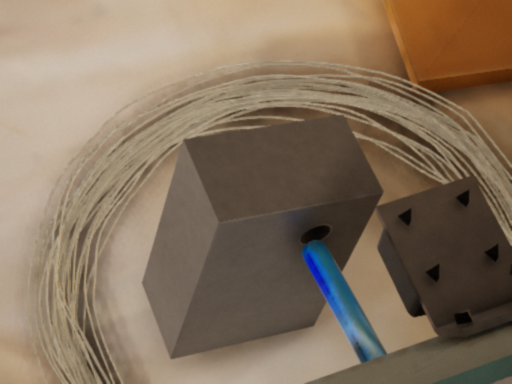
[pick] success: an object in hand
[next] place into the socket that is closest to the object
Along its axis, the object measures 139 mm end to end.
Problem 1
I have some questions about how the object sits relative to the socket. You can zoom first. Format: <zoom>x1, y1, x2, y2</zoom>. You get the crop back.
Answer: <zoom>240, 200, 380, 340</zoom>
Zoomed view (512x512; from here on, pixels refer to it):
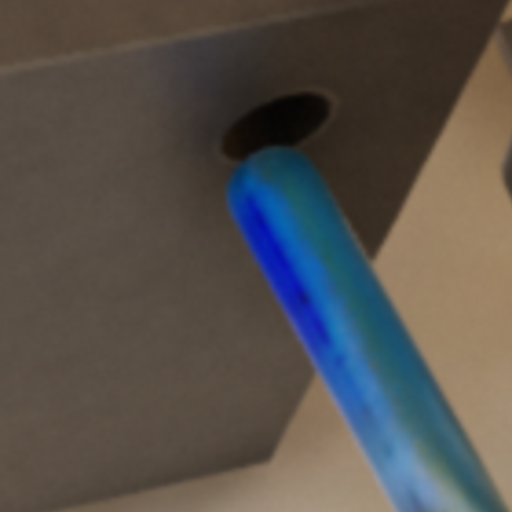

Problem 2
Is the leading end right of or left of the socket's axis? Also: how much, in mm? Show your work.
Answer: Leading end at (261, 167), socket at (276, 126)
Gap along the axis ≈ 3.4 mm
Pushed straight in, it lands at (247, 138)
Its miss has a component of 30.6 px left
Scale that way ≈ 10.53 px/mm
Offset = 30.6 / 10.53 = 2.9 mm
So: left, 2.9 mm

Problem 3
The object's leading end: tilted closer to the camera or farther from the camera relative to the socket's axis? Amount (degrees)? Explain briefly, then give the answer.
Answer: Leading end at (261, 167)
30 mm back along its center line: (393, 407)
If it were straight, that would be at (387, 433)
The difference has a component of 18.1 px closer to the camera
At about 4.34 px/mm, that's 18.1 / 4.34 = 4.2 mm
Its back end leans asin(4.2 / 30) = 8° that way, so its leading end points farther from the camera
So: farther, 8 degrees

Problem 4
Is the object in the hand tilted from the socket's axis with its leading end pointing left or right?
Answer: left
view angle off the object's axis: 55 degrees
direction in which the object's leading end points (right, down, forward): [-0.37, -0.69, 0.62]
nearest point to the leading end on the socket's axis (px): (289, 155)
